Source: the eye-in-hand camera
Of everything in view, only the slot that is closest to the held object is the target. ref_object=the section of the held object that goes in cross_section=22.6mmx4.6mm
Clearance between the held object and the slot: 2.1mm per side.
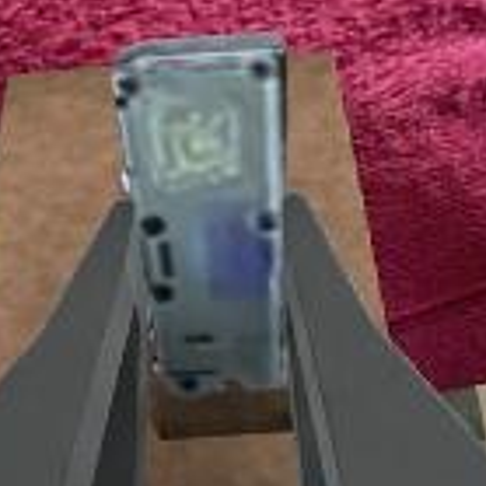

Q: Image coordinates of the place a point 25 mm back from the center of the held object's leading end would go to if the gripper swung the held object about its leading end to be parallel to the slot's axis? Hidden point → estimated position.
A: (215, 302)
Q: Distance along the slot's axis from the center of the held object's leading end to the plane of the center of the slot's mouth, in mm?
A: 4.9 mm
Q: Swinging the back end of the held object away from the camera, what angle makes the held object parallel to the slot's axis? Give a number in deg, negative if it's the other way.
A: -8.8
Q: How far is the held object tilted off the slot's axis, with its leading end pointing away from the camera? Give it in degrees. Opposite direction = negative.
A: -8.8
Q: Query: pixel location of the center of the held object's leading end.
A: (223, 387)
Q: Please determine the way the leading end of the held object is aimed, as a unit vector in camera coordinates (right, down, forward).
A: [0.04, 0.74, 0.67]
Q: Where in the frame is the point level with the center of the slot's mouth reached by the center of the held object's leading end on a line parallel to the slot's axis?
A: (224, 401)
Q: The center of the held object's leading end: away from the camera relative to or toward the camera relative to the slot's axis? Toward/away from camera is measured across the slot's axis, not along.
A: Away
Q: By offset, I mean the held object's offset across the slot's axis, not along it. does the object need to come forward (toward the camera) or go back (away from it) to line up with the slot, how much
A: forward, 2.4 mm
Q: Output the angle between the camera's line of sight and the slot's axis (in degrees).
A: 28.8
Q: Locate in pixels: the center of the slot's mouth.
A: (227, 413)
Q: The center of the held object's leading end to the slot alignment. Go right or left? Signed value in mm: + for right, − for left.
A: 0.3
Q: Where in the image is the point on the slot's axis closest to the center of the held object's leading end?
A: (226, 399)
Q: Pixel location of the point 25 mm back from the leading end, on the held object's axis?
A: (213, 282)
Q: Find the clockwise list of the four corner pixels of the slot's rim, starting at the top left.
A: (149, 396), (302, 385), (307, 430), (150, 441)
